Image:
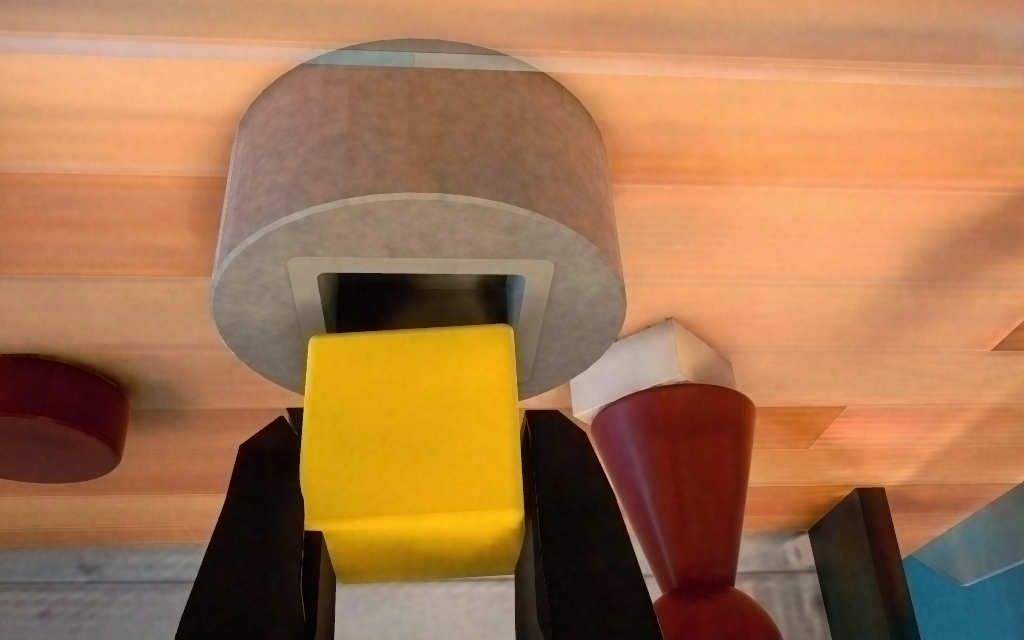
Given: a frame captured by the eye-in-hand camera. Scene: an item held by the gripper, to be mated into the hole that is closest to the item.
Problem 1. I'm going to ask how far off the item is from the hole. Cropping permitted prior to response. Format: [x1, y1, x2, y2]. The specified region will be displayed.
[250, 190, 670, 610]
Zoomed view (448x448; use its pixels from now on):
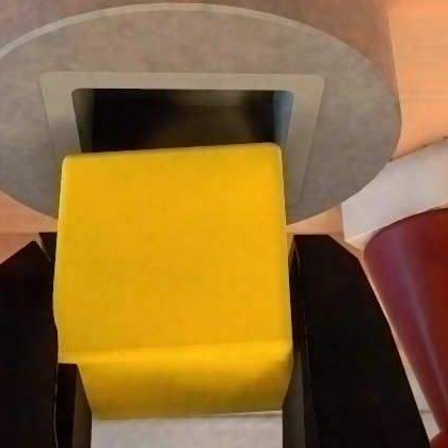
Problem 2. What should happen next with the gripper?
Roll the item 7° clockwise, as seen from its rear end. Move the item 3.0 mm closer to the camera. Then push it straight in.
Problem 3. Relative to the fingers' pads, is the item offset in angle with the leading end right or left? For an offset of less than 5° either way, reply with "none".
none
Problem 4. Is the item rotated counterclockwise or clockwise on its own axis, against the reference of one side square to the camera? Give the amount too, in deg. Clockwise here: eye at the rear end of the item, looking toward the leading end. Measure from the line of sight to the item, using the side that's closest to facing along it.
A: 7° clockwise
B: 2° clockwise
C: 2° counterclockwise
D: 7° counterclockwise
D
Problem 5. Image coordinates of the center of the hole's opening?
x=184, y=146
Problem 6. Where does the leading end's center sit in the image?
x=183, y=193
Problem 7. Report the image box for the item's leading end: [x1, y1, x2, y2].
[60, 138, 286, 240]
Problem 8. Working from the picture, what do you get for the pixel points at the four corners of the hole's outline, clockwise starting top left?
x=70, y=87, x=295, y=90, x=276, y=195, x=89, y=195
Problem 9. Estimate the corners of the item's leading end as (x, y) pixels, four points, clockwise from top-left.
x=60, y=151, x=280, y=138, x=286, y=229, x=103, y=240
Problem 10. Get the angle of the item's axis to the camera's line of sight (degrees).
63°
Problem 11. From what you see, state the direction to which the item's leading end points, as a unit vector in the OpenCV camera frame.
[-0.05, -0.86, 0.50]
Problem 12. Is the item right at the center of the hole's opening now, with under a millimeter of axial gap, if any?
No
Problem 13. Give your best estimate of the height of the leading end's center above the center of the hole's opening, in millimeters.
6.3 mm
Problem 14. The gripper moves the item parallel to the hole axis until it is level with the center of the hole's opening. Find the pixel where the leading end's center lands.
x=184, y=157
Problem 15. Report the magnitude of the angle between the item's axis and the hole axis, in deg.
2°
